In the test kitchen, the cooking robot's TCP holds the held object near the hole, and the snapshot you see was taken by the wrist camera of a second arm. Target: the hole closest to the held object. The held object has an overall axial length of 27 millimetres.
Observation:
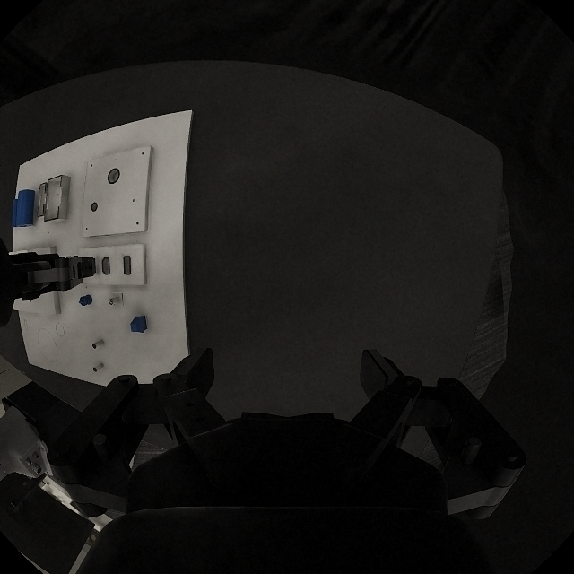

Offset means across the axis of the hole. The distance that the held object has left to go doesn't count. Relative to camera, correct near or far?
Far
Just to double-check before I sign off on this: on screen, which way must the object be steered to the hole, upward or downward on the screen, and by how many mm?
Downward, 2.6 mm
